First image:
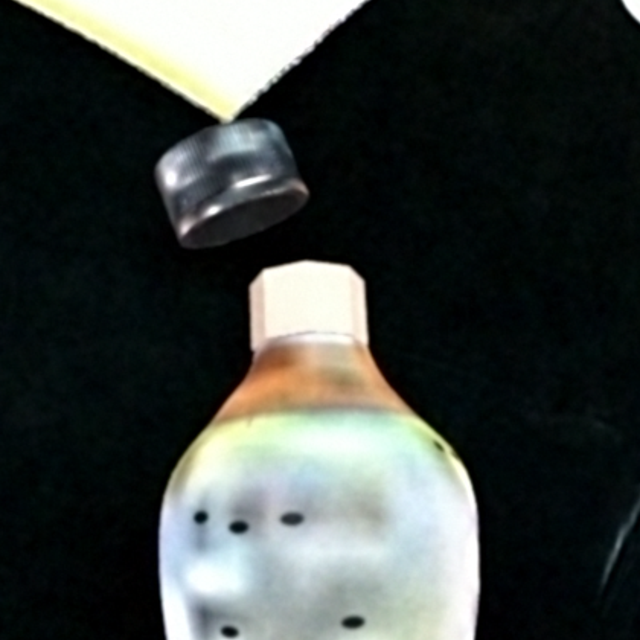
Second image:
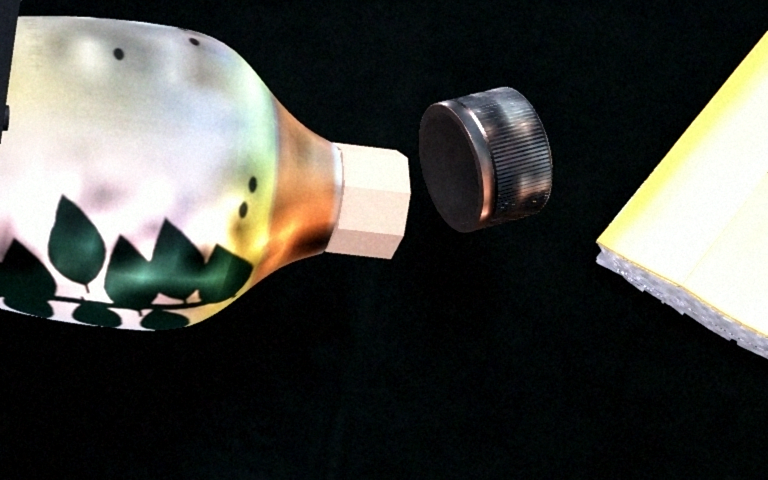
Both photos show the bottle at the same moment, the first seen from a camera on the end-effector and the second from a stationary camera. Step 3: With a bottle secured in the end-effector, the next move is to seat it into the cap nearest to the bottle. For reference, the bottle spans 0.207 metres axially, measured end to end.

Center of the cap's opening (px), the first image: (244, 219)
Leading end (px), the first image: (306, 282)
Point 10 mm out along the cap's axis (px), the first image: (259, 258)
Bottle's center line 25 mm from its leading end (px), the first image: (311, 389)
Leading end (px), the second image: (394, 204)
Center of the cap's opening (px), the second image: (451, 168)
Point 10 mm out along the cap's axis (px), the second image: (413, 178)
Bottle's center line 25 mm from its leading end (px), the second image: (287, 193)
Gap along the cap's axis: 19 mm
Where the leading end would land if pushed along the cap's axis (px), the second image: (467, 184)
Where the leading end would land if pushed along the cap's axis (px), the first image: (277, 207)
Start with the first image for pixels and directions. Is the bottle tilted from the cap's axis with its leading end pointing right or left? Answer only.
Right
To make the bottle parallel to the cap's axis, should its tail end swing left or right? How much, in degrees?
17° right
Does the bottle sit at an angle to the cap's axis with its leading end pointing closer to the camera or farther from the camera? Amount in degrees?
13° farther
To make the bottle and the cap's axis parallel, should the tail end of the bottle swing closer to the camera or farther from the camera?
Farther
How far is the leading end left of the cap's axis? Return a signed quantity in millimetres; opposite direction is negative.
-8
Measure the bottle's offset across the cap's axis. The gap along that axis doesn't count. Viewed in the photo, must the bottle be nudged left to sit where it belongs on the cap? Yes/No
Yes
